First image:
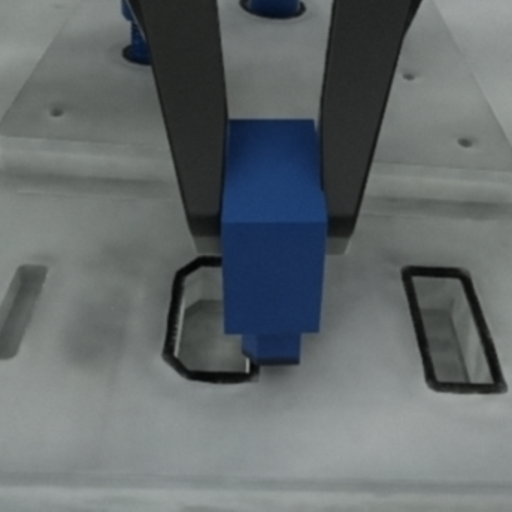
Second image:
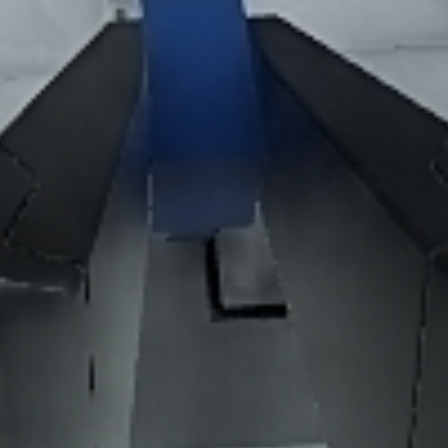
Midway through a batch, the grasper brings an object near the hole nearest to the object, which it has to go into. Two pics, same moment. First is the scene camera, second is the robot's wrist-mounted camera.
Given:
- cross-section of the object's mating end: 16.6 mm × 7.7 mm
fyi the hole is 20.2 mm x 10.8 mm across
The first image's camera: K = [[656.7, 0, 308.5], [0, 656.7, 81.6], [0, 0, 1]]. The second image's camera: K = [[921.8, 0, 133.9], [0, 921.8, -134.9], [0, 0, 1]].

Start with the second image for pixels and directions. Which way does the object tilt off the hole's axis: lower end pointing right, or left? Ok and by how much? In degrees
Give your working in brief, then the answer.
Lower end at (191, 174)
20 mm back along its center line: (197, 97)
If it were straight, that would be at (183, 96)
The difference has a component of 13.9 px right
At about 8.86 px/mm, that's 13.9 / 8.86 = 1.6 mm
Its upper end leans asin(1.6 / 20) = 5° that way, so its lower end points left
Answer: 5 degrees left

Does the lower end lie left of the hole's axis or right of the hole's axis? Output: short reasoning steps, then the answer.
Lower end at (191, 174), hole at (256, 222)
Gap along the axis ≈ 5.4 mm
Pushed straight in, it lands at (193, 192)
Its miss has a component of 61.2 px left
Scale that way ≈ 7.66 px/mm
Offset = 61.2 / 7.66 = 8.0 mm
Answer: left

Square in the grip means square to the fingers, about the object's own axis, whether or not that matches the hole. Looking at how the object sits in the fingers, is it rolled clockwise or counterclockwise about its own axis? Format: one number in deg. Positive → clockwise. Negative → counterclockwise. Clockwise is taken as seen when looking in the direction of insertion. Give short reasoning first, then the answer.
Across its lower end, its midline runs from (161, 176) to (221, 173)
Square in the fingers, that would run from (161, 175) to (221, 173)
So it's rolled about 1° counterclockwise
Answer: -1

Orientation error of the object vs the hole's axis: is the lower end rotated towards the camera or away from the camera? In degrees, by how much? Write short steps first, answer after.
If it were straight, the object would be seen about 25° from end-on
It's seen about 25° from end-on
Its upper end leans 25 - 25 = 0°
Answer: 0 degrees

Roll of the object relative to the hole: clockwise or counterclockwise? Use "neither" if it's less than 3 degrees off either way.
neither

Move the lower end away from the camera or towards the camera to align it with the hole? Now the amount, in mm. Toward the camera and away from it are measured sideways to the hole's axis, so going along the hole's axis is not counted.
4.2 mm towards
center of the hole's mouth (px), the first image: (215, 313)
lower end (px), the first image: (269, 315)
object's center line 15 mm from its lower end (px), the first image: (271, 236)
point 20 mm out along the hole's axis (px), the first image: (223, 213)
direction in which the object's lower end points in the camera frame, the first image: [-0.04, 0.87, 0.49]
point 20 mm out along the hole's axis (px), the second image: (256, 150)
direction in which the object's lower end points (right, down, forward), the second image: [0.01, 0.68, 0.73]
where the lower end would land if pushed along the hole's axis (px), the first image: (266, 340)

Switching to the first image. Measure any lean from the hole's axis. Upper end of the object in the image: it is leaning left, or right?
left
